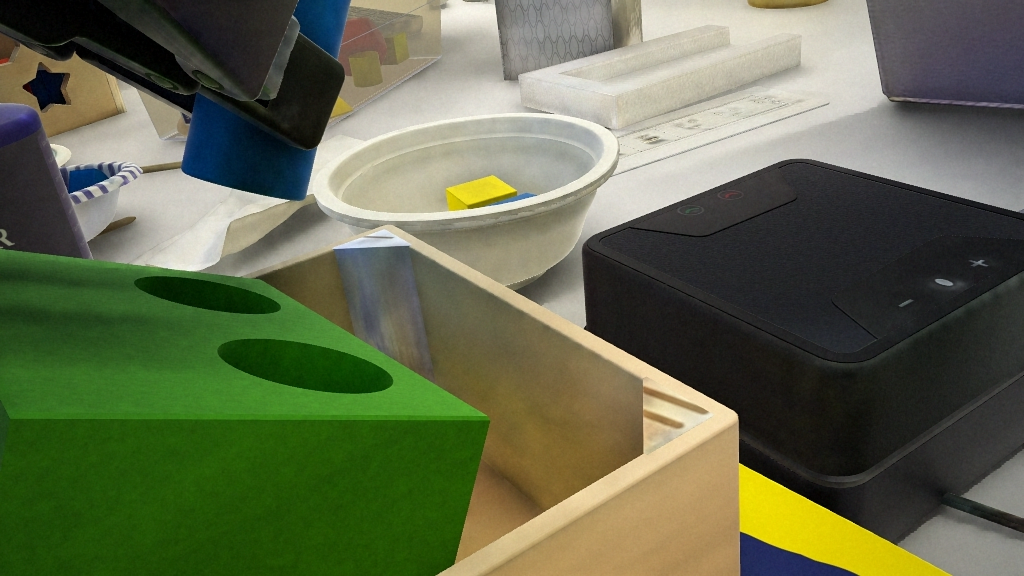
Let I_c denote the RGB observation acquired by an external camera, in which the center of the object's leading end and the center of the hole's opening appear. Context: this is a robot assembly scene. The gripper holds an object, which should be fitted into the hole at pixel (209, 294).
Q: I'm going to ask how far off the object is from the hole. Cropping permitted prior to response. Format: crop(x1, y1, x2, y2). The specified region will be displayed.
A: crop(50, 90, 340, 380)
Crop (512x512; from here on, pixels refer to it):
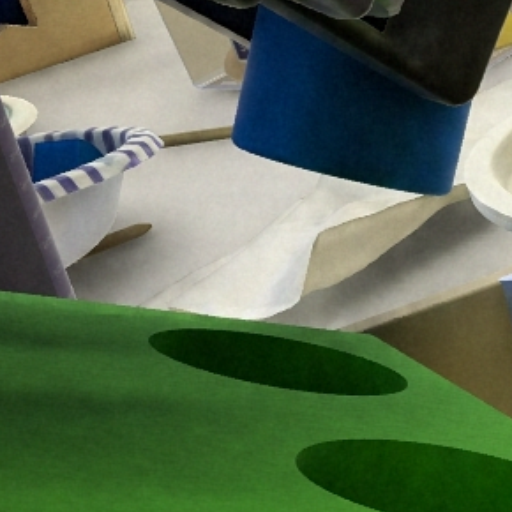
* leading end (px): (342, 170)
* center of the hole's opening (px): (282, 361)
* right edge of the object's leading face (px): (450, 196)
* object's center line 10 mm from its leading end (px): (358, 99)
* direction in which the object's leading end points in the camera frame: [-0.25, 0.96, 0.11]
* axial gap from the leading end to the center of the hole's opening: 22.1 mm
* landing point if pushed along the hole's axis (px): (310, 326)
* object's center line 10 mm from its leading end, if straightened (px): (357, 99)
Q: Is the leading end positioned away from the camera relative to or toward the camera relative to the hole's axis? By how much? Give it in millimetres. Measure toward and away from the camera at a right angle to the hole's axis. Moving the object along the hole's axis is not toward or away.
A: away, 27.0 mm
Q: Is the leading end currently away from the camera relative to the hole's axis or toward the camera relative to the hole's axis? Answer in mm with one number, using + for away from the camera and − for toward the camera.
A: 27.0
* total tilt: 1°
